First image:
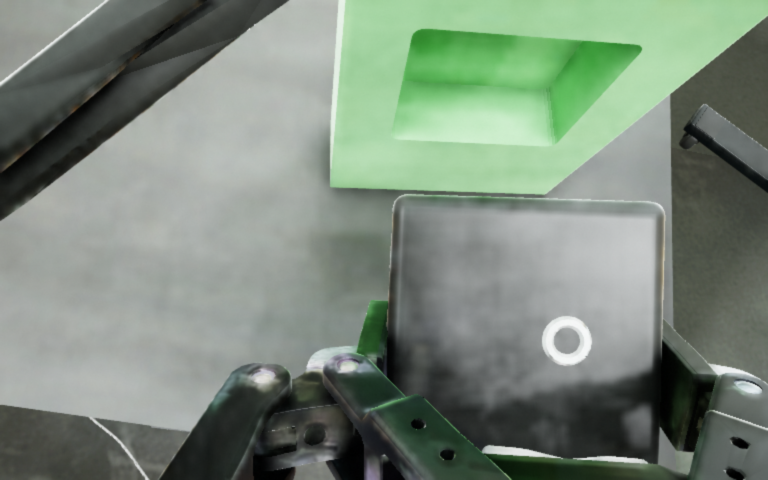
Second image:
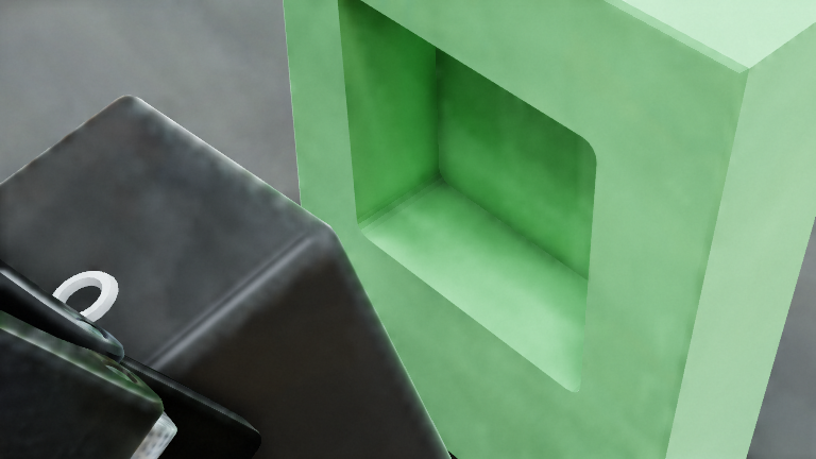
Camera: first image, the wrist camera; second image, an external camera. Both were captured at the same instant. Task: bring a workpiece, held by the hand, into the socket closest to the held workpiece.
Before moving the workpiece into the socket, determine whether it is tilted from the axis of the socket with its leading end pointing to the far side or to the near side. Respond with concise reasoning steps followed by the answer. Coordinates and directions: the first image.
If it were straight, the workpiece would be seen about 72° from end-on
It's seen about 83° from end-on
Its tail end leans 83 - 72 = 11° to the far side, so its leading end points to the near side
Answer: near side
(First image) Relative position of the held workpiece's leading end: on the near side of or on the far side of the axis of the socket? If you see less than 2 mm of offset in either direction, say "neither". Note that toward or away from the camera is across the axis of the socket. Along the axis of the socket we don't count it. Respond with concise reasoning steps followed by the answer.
The first image: leading end at (510, 210), socket at (498, 99)
The second image: leading end at (295, 277), socket at (459, 195)
Let g be the gap along the axis, d the offset away from the first image's camera, and s the offset to the right in the first image
s ≈ 1.1 mm
In the first image it looks 37.0 mm out along the axis: 0.87 g + 0.5 d = 37.0
In the second image it looks -4.7 mm across the axis (down is positive): 0.86 d + 0.51 s = -4.7
Solving: g = 46.0 mm, d = -6.1 mm
Answer: near side
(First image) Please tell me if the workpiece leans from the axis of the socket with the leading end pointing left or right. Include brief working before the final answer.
Leading end at (510, 210)
50 mm back along its center line: (506, 359)
If it were straight, that would be at (523, 362)
The difference has a component of 16.9 px left
At about 3.17 px/mm, that's 16.9 / 3.17 = 5.3 mm
Its tail end leans asin(5.3 / 50) = 6° that way, so its leading end points right
Answer: right
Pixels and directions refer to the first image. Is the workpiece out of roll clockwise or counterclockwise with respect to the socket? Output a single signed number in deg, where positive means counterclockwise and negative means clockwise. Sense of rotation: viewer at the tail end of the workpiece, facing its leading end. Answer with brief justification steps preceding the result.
Across its leading end, its midline runs from (401, 207) to (623, 214)
Matched to the socket, that would run from (402, 204) to (613, 216)
So it's rolled about 11° counterclockwise
Answer: +11
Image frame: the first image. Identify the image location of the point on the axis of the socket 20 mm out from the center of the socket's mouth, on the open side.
(502, 148)
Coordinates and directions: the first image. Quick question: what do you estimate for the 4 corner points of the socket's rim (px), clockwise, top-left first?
(415, 27), (655, 46), (552, 146), (383, 138)
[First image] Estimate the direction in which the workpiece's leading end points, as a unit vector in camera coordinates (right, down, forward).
[0.04, -1.00, 0.05]
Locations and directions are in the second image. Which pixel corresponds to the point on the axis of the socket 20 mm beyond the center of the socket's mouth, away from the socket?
(393, 239)
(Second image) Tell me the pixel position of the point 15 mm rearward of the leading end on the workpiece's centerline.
(238, 324)
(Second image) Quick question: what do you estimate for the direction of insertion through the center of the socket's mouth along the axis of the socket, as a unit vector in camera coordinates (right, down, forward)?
[0.73, -0.48, 0.49]
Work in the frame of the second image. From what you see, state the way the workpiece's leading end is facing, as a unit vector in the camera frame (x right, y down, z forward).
[0.73, -0.61, 0.31]
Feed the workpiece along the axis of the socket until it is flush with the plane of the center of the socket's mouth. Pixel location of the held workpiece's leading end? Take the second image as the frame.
(456, 172)
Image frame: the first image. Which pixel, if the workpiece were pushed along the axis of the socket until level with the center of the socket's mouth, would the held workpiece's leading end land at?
(500, 90)
